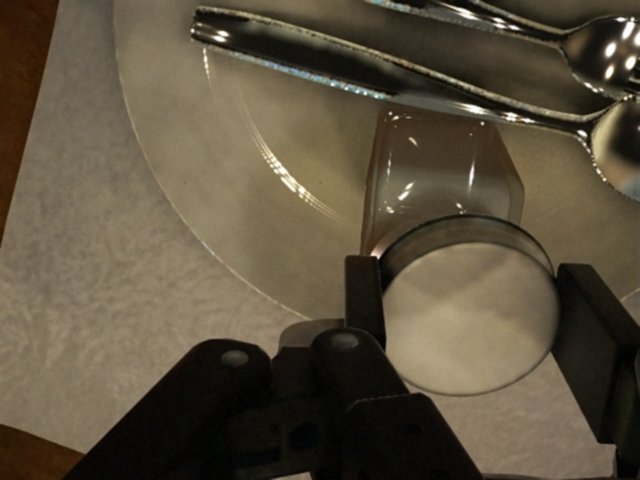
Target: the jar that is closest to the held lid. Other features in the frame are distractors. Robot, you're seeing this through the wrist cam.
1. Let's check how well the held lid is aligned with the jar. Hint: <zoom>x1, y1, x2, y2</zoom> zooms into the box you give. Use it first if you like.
<zoom>260, 70, 640, 450</zoom>
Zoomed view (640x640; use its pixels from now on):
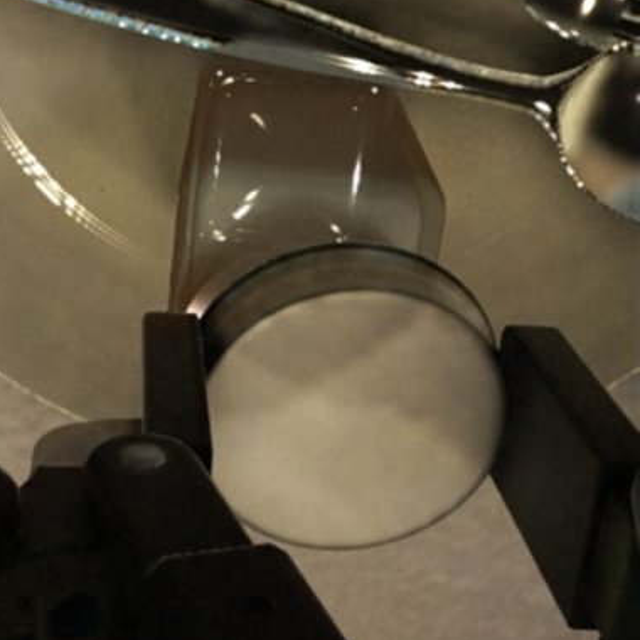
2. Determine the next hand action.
Swing the held lid's tail end 5.2 deg left and 7.5 deg to the near side, pivoting on its leading end. Shift the held lid 4.3 mm left. Then guide it straight on.
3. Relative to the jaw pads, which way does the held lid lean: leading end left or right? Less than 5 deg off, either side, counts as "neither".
neither
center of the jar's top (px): [303, 363]
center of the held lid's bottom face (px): [336, 381]
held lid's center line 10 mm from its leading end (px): [348, 422]
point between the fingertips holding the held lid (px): [337, 376]
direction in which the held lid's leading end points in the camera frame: [0.01, -0.47, 0.88]
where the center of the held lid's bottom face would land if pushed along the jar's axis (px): [333, 358]
